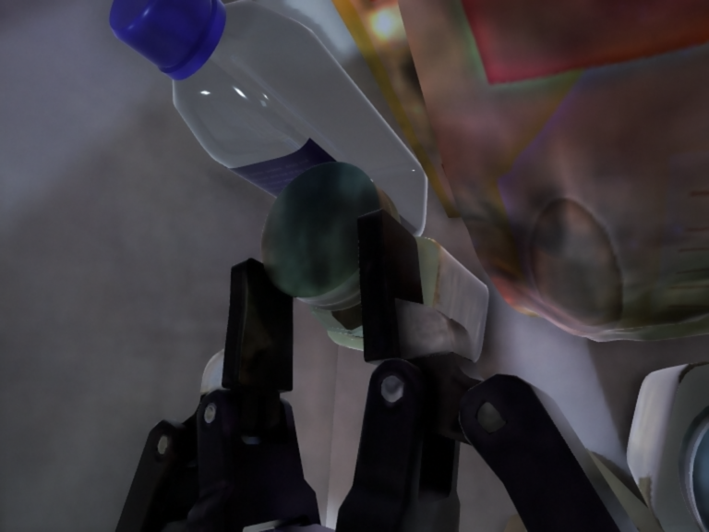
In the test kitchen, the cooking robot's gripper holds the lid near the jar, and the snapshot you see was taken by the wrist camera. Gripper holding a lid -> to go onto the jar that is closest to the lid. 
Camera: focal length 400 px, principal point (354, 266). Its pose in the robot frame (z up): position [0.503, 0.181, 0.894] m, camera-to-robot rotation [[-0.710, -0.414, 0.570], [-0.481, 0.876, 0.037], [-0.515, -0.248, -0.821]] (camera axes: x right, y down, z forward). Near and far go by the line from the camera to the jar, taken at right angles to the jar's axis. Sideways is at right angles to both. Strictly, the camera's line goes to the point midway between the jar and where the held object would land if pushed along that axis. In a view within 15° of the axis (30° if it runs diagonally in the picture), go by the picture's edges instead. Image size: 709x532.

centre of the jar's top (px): (349, 278)
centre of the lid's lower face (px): (340, 244)
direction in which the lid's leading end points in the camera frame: [0.49, 0.30, 0.82]
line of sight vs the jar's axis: 35 degrees
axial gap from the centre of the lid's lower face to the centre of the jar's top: 10.3 mm
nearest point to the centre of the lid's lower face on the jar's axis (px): (332, 271)
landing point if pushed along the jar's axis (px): (356, 253)

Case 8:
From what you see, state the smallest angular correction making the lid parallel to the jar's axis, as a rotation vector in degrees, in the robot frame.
[-3, 0, 0]

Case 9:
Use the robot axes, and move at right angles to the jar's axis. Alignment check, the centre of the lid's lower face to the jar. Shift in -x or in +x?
-x

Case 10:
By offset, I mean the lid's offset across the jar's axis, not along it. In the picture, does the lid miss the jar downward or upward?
It misses upward in the picture.

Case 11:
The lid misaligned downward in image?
No

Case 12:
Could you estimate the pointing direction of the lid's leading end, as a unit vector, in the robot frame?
[0.00, 0.06, -1.00]

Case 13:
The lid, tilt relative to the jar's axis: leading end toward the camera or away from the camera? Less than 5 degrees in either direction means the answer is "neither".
neither

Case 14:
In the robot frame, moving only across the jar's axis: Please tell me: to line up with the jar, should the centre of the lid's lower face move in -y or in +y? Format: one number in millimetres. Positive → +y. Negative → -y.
9.1
